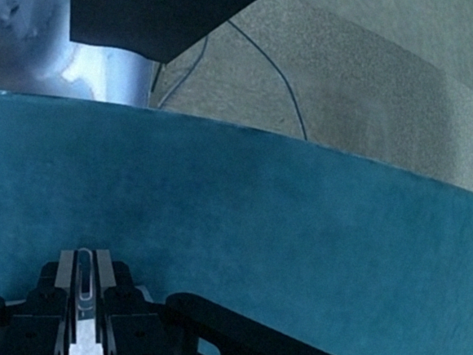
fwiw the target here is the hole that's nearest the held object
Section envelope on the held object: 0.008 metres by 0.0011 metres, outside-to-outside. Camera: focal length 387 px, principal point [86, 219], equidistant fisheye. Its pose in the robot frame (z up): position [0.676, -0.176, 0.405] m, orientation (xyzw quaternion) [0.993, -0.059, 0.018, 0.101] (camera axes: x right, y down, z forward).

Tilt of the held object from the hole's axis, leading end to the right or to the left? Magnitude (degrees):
left, 6°

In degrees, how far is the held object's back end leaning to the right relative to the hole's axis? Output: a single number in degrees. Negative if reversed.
+6

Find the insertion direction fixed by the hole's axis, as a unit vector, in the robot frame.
[0.00, -1.00, 0.00]

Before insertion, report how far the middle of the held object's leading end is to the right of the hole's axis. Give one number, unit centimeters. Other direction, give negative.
+0.8

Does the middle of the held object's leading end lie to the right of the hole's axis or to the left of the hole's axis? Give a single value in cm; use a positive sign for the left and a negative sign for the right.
-0.8

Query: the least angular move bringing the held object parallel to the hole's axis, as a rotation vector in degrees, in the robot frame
[1, 0, 6]

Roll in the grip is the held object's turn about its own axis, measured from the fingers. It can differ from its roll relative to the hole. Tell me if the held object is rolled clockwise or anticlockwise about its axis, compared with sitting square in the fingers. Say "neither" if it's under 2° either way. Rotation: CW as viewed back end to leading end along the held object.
anticlockwise

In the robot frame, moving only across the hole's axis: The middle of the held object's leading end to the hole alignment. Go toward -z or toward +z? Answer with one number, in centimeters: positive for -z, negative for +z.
+0.2

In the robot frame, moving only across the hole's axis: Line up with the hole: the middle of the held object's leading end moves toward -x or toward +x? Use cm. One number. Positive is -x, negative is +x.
+0.8
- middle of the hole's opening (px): [68, 315]
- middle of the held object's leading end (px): [85, 310]
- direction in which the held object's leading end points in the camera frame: [0.01, 0.98, 0.18]
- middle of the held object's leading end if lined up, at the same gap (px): [68, 310]
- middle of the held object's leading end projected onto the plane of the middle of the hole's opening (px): [86, 315]
